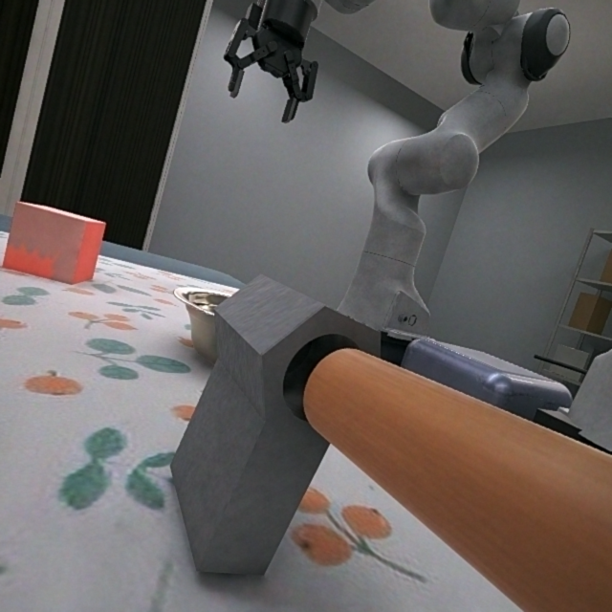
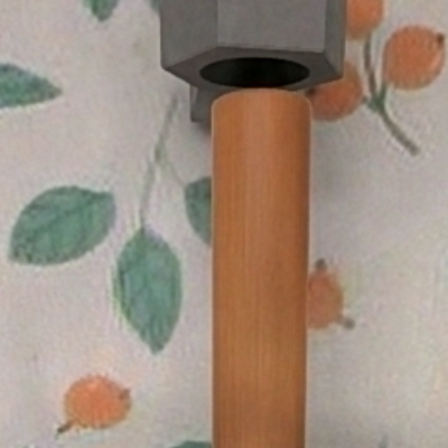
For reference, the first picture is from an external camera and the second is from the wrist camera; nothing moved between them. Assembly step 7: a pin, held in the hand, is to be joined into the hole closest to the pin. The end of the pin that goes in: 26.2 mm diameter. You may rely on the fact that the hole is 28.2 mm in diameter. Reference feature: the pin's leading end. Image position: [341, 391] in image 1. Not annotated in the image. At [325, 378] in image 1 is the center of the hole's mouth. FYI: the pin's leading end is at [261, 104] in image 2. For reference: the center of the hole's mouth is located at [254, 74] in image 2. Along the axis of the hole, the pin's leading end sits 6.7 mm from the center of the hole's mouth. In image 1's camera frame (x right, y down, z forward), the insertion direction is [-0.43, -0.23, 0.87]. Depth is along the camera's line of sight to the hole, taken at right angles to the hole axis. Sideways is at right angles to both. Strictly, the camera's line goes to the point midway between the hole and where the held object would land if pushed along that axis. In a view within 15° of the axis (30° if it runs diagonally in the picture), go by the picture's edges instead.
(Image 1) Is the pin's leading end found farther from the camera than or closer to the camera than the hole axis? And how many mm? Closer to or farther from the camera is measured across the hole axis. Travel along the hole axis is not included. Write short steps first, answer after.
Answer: Image 1: leading end at [341, 391], hole at [325, 378]
Image 2: leading end at [261, 104], hole at [254, 74]
Let g be the gap along the axis, d the offset away from image 1's camera, and s the offset downward in image 1
s ≈ 0.1 mm
In image 1 it looks 5.7 mm out along the axis: 0.6 g + 0.8 d = 5.7
In image 2 it looks 6.7 mm out along the axis: 0.97 g + 0.11 d + 0.22 s = 6.7
Solving: g = 6.6 mm, d = 2.1 mm
Final answer: Farther, 2.1 mm
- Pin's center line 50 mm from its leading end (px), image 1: [487, 483]
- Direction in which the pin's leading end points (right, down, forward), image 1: [-0.46, -0.15, 0.88]
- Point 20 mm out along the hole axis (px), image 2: [253, 159]
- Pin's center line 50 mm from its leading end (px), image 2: [259, 302]
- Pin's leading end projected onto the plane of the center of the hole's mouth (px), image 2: [262, 75]
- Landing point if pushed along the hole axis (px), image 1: [329, 382]
